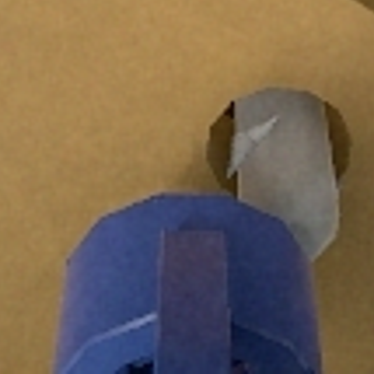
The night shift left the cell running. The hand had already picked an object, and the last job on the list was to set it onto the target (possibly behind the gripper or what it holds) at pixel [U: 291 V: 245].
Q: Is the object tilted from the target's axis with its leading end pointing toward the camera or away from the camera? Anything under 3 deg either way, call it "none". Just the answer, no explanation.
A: Toward
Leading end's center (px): (189, 280)
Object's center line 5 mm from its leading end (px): (188, 330)
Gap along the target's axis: 3.6 mm
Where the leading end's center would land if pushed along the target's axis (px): (189, 249)
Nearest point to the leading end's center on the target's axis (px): (294, 276)
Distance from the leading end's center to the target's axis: 9.1 mm
